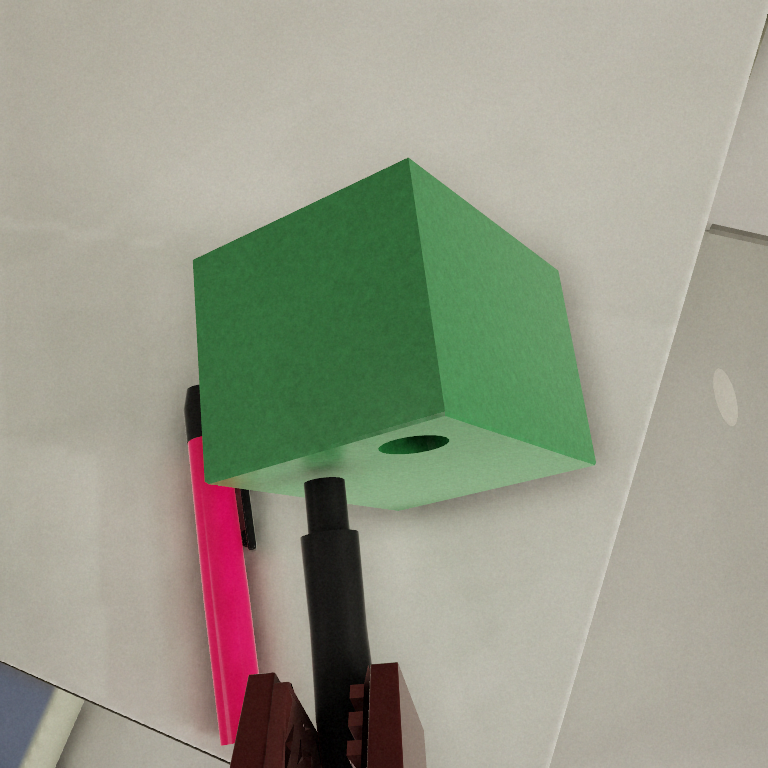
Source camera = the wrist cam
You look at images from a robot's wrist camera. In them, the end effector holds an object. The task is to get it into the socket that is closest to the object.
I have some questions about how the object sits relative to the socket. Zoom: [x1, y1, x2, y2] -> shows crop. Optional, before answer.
[210, 360, 560, 710]
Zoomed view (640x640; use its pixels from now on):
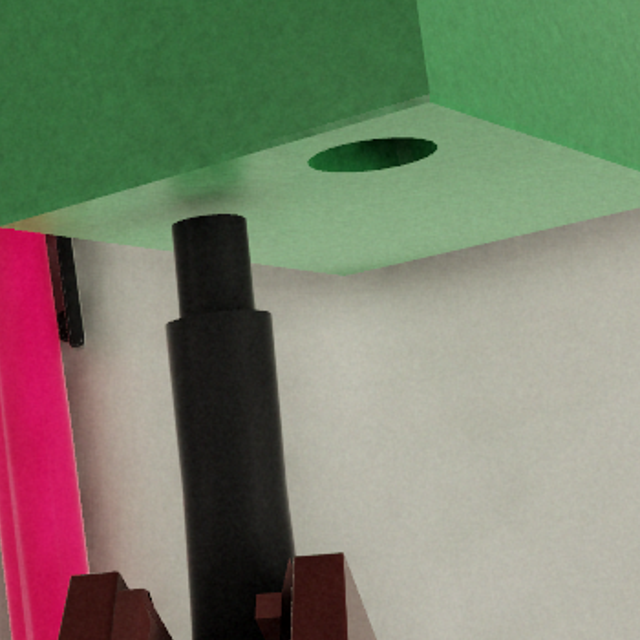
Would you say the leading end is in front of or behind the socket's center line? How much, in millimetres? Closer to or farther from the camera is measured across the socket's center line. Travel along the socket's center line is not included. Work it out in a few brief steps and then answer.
Leading end at (208, 223), socket at (372, 155)
Gap along the axis ≈ 2.1 mm
Pushed straight in, it lands at (206, 201)
Its miss has a component of 26.3 px away from the viewer
Scale that way ≈ 2.56 px/mm
Offset = 26.3 / 2.56 = 10.3 mm
So: 10.3 mm behind
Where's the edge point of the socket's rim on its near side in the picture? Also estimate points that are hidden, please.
(374, 139)
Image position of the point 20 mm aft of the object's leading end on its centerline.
(230, 444)
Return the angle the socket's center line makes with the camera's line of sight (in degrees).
76
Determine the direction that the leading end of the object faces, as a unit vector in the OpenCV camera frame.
[-0.12, -0.94, 0.32]
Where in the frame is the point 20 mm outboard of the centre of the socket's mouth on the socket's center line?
(403, 388)
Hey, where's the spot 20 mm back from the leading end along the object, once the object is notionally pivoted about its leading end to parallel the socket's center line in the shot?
(230, 444)
